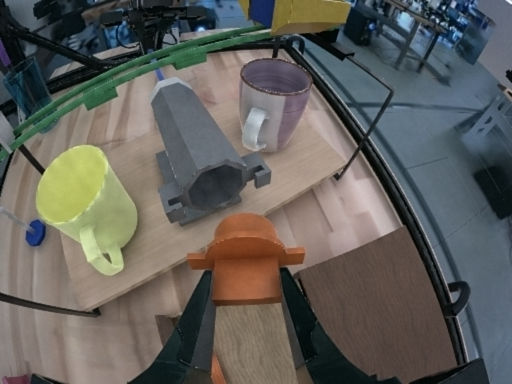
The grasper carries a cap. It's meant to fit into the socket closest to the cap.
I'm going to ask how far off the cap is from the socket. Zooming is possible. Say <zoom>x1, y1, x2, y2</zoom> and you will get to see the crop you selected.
<zoom>140, 134, 390, 384</zoom>
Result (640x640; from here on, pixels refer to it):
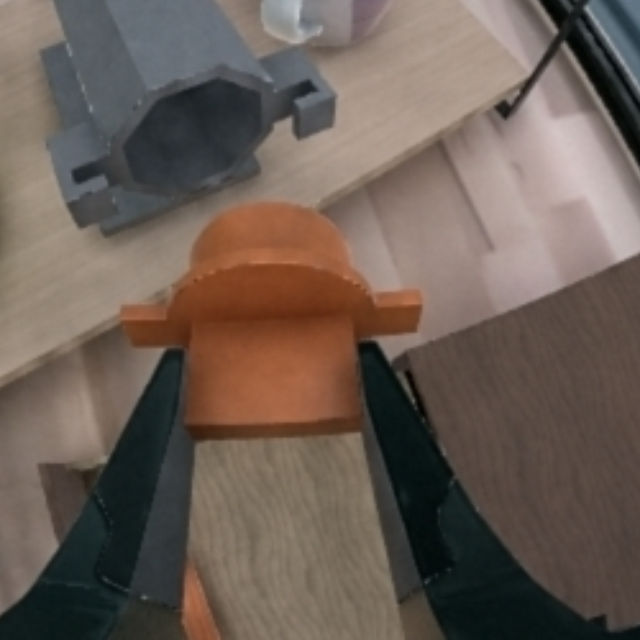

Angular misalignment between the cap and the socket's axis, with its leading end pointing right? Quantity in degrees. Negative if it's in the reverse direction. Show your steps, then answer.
Leading end at (270, 253)
30 mm back along its center line: (272, 361)
If it were straight, that would be at (332, 359)
The difference has a component of 50.9 px left
At about 4.67 px/mm, that's 50.9 / 4.67 = 10.9 mm
Its back end leans asin(10.9 / 30) = 21° that way, so its leading end points right
Final answer: 21

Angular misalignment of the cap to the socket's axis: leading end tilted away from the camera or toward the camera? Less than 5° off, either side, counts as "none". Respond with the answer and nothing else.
away

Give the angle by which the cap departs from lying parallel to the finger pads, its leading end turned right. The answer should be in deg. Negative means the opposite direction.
0

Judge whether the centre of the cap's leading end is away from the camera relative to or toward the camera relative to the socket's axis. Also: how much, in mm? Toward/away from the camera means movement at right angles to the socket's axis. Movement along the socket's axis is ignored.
away, 0.8 mm

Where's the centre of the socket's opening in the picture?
(196, 138)

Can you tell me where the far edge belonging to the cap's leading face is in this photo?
(285, 297)

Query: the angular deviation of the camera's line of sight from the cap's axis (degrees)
49°

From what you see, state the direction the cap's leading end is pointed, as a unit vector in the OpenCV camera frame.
[-0.05, -0.63, 0.78]

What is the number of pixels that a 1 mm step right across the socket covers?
3.6

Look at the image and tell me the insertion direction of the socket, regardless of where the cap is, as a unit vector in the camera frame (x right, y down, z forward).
[-0.47, -0.71, 0.53]

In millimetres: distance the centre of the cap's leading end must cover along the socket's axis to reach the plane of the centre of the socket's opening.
40.5 mm

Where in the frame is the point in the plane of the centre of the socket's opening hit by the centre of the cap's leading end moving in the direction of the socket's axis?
(204, 136)
